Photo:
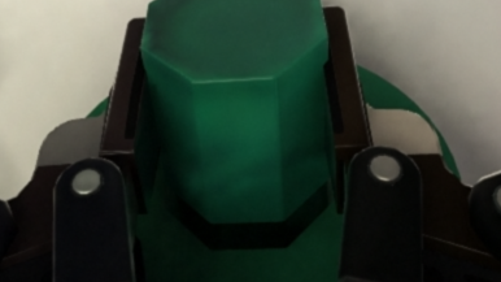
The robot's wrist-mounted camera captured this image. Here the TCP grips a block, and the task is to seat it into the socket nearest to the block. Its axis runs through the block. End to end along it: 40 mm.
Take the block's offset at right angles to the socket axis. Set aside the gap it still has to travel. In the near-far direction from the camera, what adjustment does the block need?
Move it nearer the camera.
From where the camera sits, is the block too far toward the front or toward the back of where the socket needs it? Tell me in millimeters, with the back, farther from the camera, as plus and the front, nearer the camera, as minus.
+2.9 mm
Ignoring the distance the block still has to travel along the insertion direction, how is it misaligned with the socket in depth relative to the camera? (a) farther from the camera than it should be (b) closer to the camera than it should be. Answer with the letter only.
a
